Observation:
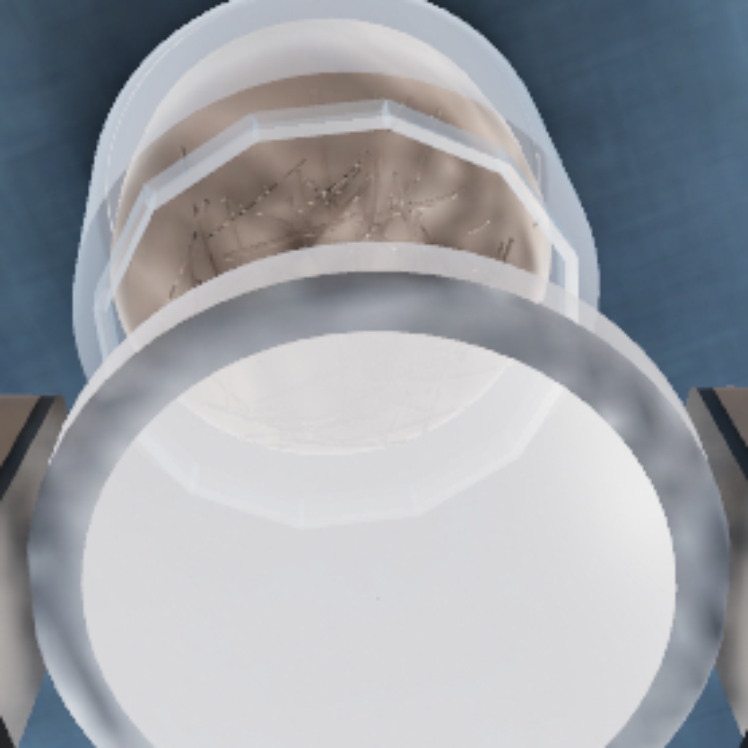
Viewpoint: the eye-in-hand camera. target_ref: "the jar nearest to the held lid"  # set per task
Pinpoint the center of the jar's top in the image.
(341, 337)

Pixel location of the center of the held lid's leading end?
(377, 553)

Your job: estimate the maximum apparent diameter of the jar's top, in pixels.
490 px

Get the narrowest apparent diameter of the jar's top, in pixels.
405 px

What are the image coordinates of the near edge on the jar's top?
(311, 115)

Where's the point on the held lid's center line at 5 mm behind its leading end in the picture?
(377, 585)

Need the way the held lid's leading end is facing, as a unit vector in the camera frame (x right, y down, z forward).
[0.02, -0.36, 0.93]

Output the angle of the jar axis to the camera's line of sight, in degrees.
34°

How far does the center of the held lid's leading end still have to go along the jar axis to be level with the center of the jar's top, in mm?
37.0 mm

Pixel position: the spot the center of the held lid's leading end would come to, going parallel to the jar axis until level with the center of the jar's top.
(346, 331)

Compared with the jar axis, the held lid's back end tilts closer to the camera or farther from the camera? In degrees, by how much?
closer, 8°

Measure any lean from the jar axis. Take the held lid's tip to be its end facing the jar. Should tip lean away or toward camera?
toward
